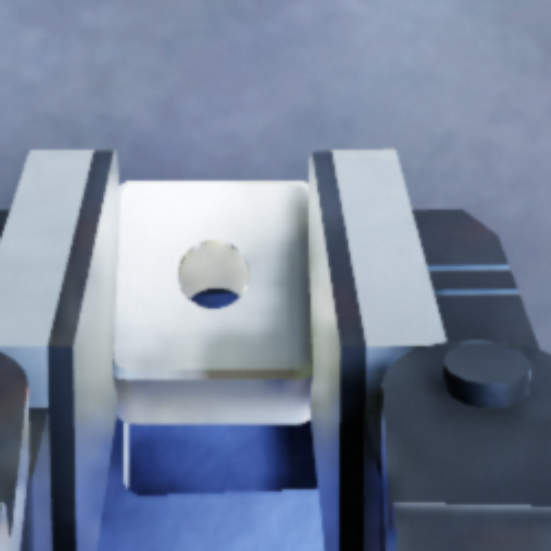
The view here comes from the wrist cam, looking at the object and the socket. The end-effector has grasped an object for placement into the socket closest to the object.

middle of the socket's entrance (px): (224, 390)
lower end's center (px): (216, 328)
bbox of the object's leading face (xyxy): [114, 235, 315, 426]
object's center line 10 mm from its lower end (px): (214, 283)
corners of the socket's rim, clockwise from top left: (124, 297), (318, 290), (330, 488), (123, 496)
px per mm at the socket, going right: 11.5
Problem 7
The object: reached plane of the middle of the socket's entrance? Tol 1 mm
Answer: no
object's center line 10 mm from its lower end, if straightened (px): (214, 281)
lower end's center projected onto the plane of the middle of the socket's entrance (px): (217, 357)
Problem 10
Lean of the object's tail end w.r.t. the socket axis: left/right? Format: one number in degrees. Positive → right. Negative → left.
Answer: 0
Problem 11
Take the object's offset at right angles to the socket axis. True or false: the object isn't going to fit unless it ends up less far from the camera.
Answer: True
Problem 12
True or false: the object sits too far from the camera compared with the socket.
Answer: True
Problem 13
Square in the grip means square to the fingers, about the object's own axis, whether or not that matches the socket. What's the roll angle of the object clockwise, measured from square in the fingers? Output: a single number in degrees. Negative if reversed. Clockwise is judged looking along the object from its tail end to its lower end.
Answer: 0
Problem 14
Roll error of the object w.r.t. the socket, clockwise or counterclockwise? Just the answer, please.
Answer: clockwise
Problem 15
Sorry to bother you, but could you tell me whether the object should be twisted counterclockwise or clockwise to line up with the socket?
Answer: Counterclockwise
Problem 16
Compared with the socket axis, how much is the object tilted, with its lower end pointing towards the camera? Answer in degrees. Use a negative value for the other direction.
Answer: -1
